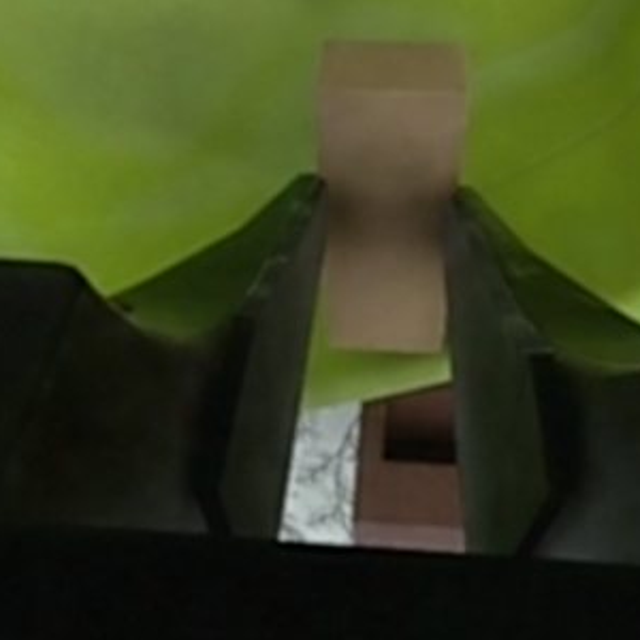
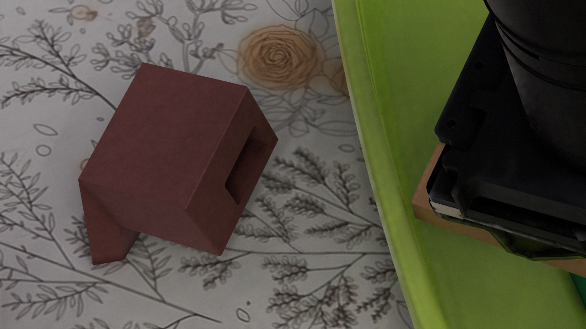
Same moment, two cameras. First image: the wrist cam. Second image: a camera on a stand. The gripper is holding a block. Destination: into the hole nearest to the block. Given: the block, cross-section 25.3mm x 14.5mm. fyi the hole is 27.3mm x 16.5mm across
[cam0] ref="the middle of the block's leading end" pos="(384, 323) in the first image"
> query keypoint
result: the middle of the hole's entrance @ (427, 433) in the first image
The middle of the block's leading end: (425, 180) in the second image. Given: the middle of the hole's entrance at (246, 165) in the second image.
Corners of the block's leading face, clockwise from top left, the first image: (331, 293), (439, 298), (440, 354), (325, 349)
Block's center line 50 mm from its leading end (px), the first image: (389, 168)
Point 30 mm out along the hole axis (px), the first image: (430, 390)
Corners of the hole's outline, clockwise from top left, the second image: (254, 124), (267, 146), (238, 206), (223, 185)
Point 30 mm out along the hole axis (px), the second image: (315, 183)
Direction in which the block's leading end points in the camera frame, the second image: [-0.88, -0.31, 0.36]
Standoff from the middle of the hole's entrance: 71.0 mm
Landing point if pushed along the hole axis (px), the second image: (256, 137)
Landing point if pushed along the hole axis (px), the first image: (388, 439)

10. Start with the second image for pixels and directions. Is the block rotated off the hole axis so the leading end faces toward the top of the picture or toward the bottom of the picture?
Up

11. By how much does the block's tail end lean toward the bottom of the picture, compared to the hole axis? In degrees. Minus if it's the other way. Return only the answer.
4

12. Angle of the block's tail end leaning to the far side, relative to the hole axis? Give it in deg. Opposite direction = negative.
5

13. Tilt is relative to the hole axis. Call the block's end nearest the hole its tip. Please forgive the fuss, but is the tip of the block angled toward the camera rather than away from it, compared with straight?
Yes

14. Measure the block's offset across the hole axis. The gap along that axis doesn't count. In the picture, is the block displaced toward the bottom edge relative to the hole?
No

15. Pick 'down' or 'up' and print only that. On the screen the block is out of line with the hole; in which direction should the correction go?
down

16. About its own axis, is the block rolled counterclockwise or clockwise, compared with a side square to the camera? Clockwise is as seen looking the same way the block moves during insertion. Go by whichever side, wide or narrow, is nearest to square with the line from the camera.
Clockwise

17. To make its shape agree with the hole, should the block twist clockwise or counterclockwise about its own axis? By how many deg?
Clockwise, 1°

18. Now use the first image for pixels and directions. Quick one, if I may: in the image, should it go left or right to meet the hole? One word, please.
right

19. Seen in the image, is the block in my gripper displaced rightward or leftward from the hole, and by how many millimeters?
Leftward, 11.3 mm
